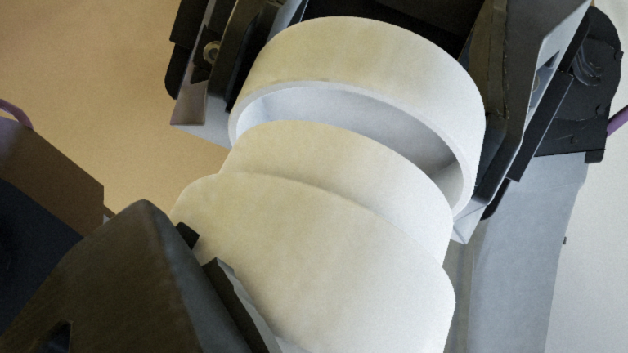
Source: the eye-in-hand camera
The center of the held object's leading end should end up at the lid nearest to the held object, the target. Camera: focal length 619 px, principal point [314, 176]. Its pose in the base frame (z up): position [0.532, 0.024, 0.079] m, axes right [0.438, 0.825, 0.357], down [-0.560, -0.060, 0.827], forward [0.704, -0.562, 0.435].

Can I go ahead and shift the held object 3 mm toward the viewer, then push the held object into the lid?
No. That move goes the wrong way. Swing the held object's tail end 4.0° to the right, pivoting on its leading end. Move the held object 3 mm away from the viewer. Then slide it straight in.
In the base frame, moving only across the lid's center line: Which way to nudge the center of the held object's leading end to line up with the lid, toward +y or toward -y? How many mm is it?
-y, 2 mm
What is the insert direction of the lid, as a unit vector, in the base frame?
[0.94, 0.00, -0.35]
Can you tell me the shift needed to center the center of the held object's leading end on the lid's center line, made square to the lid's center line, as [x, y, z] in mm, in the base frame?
[0.6, -1.8, 1.7]
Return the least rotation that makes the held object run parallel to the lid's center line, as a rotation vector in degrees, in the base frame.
[-1, 2, -3]
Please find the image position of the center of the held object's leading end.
[337, 198]
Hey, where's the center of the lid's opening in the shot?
[345, 166]
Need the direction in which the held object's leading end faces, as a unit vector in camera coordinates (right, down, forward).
[0.35, -0.79, 0.50]
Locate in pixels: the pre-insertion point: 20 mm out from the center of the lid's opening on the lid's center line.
[301, 304]
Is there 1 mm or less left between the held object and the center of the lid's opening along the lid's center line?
no
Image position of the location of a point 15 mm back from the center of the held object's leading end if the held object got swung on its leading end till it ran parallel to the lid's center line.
[302, 308]
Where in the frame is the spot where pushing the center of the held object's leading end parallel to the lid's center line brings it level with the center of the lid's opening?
[351, 157]
